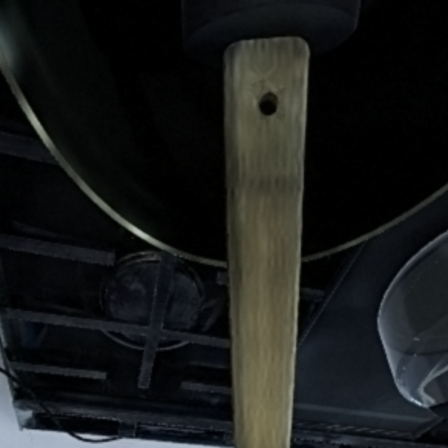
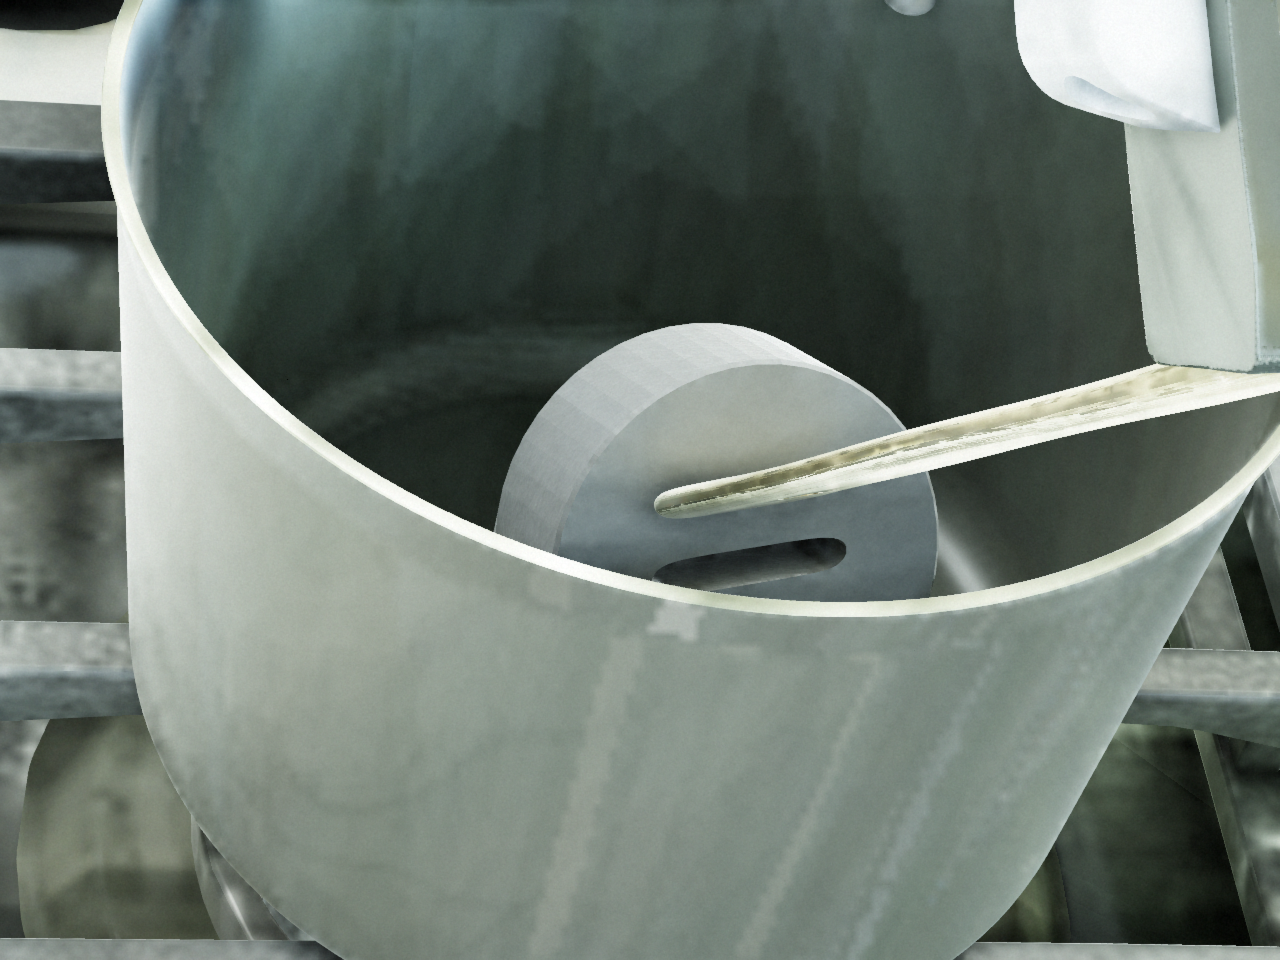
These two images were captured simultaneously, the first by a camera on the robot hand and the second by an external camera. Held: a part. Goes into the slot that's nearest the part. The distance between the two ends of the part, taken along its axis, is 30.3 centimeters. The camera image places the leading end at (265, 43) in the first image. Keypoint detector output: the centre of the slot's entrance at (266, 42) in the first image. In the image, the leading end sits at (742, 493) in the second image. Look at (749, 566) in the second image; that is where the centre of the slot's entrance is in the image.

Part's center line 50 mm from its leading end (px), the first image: (266, 213)
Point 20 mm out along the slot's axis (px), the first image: (261, 119)
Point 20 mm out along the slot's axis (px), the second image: (808, 608)
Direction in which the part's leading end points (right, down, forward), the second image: [-0.35, 0.12, 0.93]
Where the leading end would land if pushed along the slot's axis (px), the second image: (733, 487)
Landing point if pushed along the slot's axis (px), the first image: (266, 28)

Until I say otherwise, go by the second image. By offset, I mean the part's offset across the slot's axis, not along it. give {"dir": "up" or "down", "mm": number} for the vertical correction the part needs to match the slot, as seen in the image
{"dir": "down", "mm": 11.8}

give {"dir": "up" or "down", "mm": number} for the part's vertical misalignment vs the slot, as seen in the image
{"dir": "up", "mm": 11.8}

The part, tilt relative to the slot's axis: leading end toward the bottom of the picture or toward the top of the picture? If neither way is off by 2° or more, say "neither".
Down

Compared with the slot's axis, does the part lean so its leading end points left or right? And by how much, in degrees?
0°

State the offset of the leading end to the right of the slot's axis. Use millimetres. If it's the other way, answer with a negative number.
-2.6
